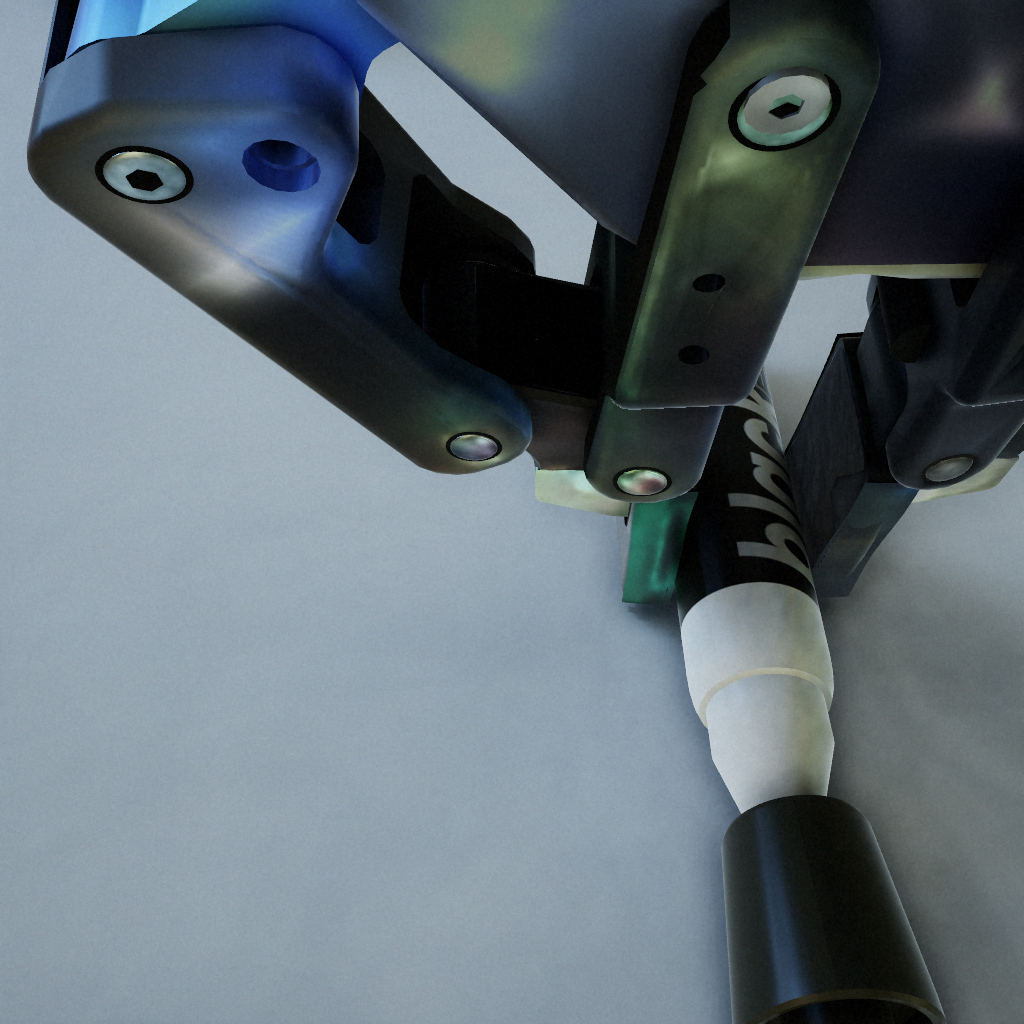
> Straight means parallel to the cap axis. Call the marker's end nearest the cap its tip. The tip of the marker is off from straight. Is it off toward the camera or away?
away
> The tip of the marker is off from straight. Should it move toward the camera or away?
toward
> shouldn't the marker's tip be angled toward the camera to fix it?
yes
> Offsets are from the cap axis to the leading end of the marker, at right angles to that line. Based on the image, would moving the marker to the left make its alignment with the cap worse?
Yes
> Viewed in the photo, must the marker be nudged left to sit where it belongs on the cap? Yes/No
No
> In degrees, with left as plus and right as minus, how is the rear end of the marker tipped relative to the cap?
-2°
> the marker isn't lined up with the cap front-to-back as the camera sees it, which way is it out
back, away from the camera
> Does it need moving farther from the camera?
No.
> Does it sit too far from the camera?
Yes.
